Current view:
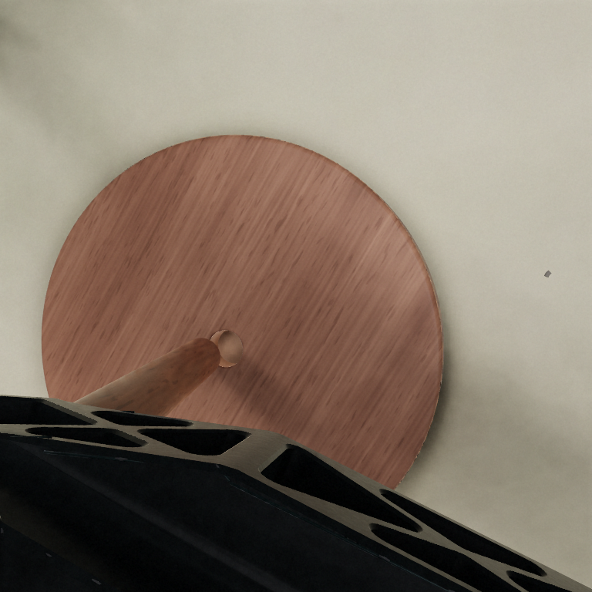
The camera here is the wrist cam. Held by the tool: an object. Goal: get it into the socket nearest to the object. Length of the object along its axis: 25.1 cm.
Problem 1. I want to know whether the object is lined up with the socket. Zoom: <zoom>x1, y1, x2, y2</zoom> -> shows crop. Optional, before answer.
<zoom>100, 260, 290, 450</zoom>
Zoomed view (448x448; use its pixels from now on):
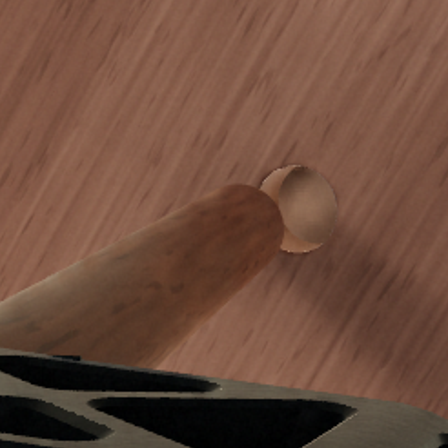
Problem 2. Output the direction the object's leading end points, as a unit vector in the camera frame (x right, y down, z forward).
[0.03, -0.03, 1.00]
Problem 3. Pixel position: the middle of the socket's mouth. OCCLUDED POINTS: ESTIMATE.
(293, 209)
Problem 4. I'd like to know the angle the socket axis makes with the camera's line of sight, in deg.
22
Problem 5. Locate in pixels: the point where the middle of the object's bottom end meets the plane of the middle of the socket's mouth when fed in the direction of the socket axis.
(294, 210)
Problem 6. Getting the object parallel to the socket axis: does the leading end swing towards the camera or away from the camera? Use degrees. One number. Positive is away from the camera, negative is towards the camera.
-12
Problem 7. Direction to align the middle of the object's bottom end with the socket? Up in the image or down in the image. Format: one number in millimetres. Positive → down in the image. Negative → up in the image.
0
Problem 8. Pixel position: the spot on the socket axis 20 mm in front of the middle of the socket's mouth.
(239, 227)
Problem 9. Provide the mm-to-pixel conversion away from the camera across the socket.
6.5
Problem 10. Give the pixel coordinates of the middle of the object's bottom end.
(239, 228)
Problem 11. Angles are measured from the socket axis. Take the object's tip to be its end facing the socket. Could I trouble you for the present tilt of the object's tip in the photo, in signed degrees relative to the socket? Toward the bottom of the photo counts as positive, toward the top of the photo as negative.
-4°
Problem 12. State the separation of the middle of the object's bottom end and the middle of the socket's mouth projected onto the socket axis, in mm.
20
